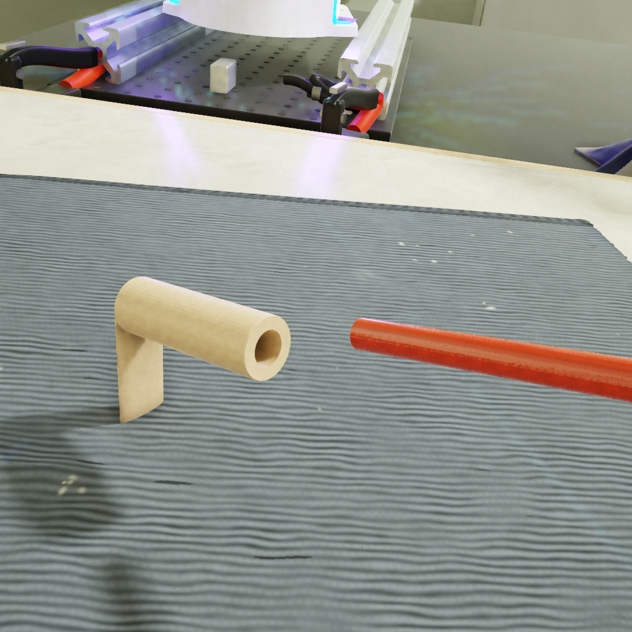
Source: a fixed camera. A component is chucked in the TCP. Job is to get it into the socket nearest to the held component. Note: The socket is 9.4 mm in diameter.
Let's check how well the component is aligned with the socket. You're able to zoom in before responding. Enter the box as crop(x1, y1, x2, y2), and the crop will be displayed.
crop(240, 170, 500, 430)
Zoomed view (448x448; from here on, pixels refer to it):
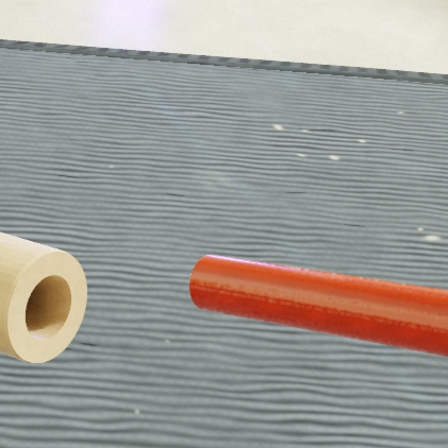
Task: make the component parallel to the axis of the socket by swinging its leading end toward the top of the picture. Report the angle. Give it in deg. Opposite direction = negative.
5
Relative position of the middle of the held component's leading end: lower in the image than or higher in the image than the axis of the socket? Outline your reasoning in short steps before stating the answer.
Leading end at [207, 282], socket at [48, 307]
Gap along the axis ≈ 21.8 mm
Pushed straight in, it lands at [84, 246]
Its miss has a component of 68.8 px toward the top of the picture
Scale that way ≈ 7.08 px/mm
Offset = 68.8 / 7.08 = 9.7 mm
So: Higher
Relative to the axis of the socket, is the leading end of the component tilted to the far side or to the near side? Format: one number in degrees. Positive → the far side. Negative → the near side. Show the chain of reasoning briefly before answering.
If it were straight, the component would be seen about 57° from end-on
It's seen about 50° from end-on
Its back end leans 57 - 50 = 7° to the near side, so its leading end points to the far side
So: 7
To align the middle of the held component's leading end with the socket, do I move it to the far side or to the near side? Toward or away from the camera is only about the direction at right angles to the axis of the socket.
Near side
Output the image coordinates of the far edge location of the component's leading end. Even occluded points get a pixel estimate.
[224, 287]
